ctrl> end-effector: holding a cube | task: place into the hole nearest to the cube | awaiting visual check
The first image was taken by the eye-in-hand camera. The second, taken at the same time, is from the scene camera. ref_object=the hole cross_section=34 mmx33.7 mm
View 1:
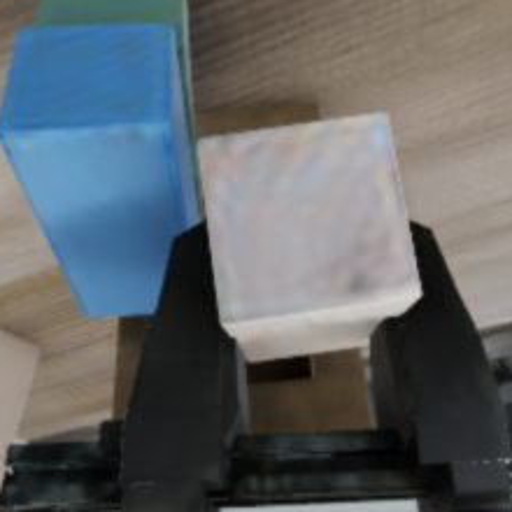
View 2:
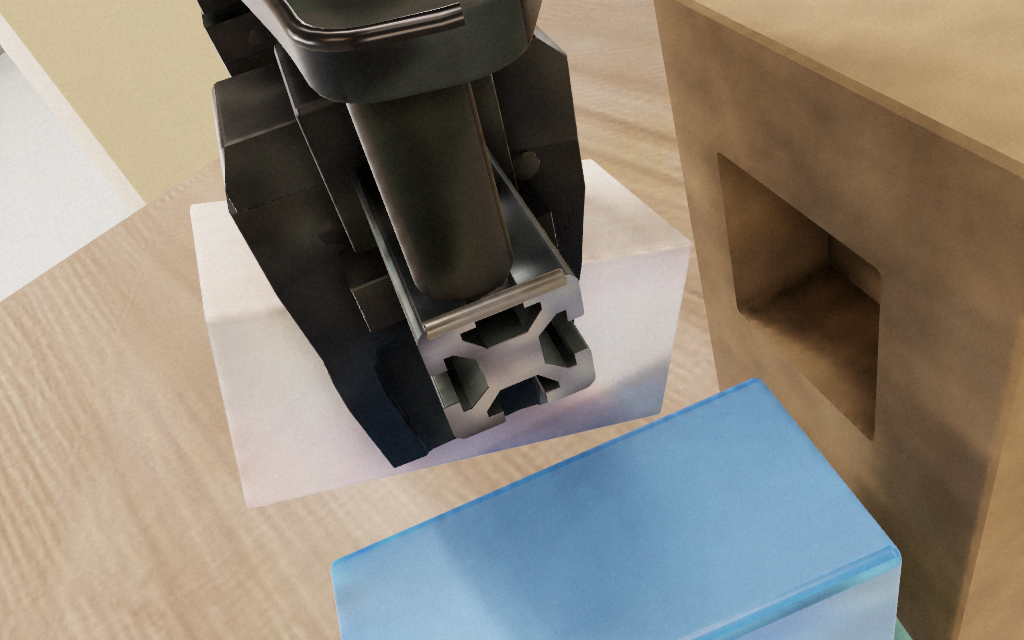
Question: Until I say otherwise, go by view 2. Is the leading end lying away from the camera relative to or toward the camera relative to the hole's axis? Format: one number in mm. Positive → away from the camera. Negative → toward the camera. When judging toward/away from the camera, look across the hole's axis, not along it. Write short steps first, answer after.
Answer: View 2: leading end at x=625, y=283, hole at x=794, y=295
View 1: leading end at x=299, y=294, hole at x=246, y=327
Let g be the gap along the axis, d the offset away from view 2's camera, and s the offset downward in view 2
s ≈ -13.0 mm
In view 2 it looks 20.4 mm out along the axis: 0.92 g + 0.4 d + 0.02 s = 20.4
In view 1 it looks 14.4 mm across the axis (right is positive): 0.78 d - 0.62 s = 14.4
Solving: g = 18.9 mm, d = 8.1 mm
So: 8.1
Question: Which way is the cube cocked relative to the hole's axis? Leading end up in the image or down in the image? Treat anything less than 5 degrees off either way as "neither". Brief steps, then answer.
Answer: Leading end at x=625, y=283
50 mm back along its center line: x=294, y=345
If it were straight, that would be at x=329, y=432
The difference has a component of 83.2 px up in the image
At about 7.08 px/mm, that's 83.2 / 7.08 = 11.8 mm
Its back end leans asin(11.8 / 50) = 14° that way, so its leading end points down in the image
So: Down
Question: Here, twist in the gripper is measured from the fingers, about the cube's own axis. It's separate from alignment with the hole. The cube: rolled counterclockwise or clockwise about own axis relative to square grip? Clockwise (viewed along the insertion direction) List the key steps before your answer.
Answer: Across its leading end, its midline runs from x=615, y=360 to x=638, y=195
Square in the fingers, that would run from x=610, y=354 to x=643, y=200
So it's rolled about 6° counterclockwise
So: Counterclockwise
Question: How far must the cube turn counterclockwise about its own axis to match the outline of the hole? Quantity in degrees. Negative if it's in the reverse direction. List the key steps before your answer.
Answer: Across its leading end, its midline runs from x=615, y=360 to x=638, y=195
Matched to the hole, that would run from x=613, y=358 to x=640, y=196
So it's rolled about 2° counterclockwise
So: -2
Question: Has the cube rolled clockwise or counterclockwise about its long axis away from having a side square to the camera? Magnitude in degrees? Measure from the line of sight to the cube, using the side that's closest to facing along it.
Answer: Clockwise, 35 degrees
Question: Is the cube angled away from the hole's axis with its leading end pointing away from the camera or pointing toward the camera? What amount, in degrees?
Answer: Away, 16 degrees
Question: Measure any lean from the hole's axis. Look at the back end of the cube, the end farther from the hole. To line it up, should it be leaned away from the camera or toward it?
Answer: Away
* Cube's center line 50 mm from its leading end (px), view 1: x=296, y=236
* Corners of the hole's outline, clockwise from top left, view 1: x=183, y=282, x=301, y=270, x=315, y=377, x=183, y=391
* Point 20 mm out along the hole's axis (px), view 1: x=237, y=288
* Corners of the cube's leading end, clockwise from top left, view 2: x=591, y=157, x=694, y=241, x=661, y=415, x=576, y=313
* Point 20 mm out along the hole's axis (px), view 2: x=673, y=358
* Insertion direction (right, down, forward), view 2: [0.89, -0.45, 0.08]
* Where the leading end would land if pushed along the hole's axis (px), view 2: x=733, y=228
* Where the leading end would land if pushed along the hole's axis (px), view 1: x=301, y=332
